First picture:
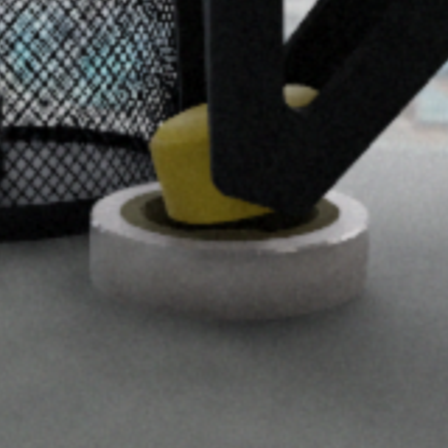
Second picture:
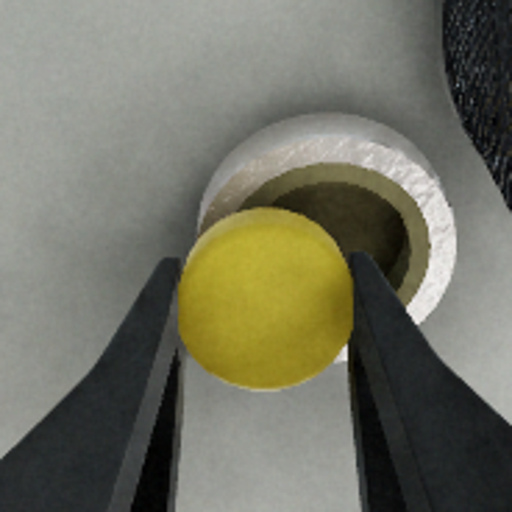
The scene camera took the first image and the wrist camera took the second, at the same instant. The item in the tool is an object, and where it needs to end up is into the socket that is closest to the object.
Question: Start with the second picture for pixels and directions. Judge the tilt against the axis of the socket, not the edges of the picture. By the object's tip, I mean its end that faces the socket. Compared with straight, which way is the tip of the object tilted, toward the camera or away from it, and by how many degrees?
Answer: Away from the camera, 15°
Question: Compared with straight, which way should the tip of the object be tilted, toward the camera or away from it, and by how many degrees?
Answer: Toward the camera, 15°
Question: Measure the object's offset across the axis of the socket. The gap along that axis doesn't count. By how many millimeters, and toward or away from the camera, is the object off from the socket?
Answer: 1.5 mm away from the camera.
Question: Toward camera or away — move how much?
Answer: 1.5 mm toward the camera.
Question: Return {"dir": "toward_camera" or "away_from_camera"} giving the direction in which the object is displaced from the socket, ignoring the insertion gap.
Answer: {"dir": "away_from_camera"}
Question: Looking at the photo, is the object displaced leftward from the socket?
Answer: Yes
